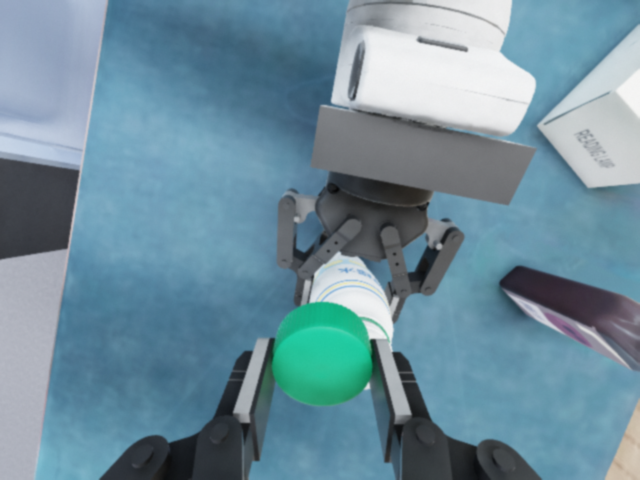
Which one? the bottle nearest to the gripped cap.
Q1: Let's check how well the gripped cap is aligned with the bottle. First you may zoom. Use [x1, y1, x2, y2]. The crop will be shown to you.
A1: [160, 180, 410, 430]
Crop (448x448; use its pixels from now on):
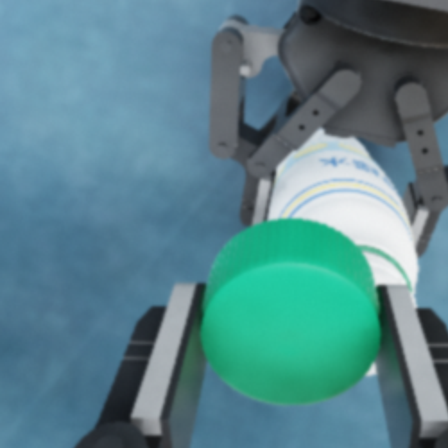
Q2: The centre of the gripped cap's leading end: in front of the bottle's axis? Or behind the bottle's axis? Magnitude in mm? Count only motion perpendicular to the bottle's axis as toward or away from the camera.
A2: In front, 25 mm
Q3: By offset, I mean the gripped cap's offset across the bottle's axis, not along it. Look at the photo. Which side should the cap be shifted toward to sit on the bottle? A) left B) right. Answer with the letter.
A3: B
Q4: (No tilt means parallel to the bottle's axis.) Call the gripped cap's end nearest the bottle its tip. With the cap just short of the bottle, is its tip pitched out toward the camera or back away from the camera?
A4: Out toward the camera
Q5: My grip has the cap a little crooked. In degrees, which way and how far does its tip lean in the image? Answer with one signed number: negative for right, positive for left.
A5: -2°
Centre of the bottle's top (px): [361, 324]
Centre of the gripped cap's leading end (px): [291, 289]
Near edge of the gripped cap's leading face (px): [278, 217]
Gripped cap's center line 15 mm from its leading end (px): [290, 333]
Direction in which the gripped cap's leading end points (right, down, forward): [0.02, -0.33, 0.94]
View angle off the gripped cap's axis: 39°
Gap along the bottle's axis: 23 mm
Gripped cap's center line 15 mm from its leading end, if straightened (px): [291, 320]
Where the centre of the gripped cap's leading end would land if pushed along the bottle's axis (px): [291, 253]
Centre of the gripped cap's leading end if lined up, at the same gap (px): [373, 373]
